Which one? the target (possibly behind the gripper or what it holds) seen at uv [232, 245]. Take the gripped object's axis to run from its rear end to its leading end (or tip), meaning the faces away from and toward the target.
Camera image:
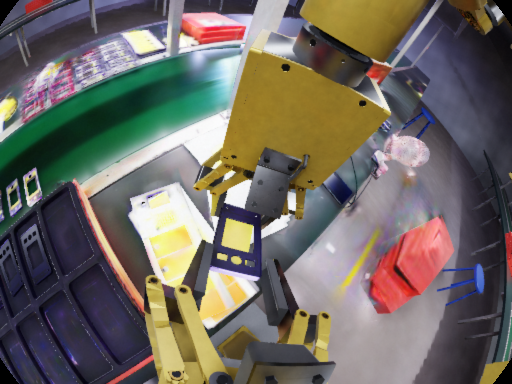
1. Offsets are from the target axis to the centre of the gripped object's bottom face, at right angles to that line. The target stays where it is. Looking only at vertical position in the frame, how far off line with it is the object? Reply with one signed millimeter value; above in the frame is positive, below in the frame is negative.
-2.5 mm
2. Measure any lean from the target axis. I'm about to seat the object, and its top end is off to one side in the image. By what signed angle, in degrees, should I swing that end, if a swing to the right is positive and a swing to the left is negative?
-6.1°
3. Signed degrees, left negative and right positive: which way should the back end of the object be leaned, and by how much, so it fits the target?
-6.1°
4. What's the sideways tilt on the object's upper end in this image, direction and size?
Right, 6.1°
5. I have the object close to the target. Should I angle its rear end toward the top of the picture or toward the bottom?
Bottom
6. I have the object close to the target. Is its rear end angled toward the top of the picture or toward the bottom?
Top
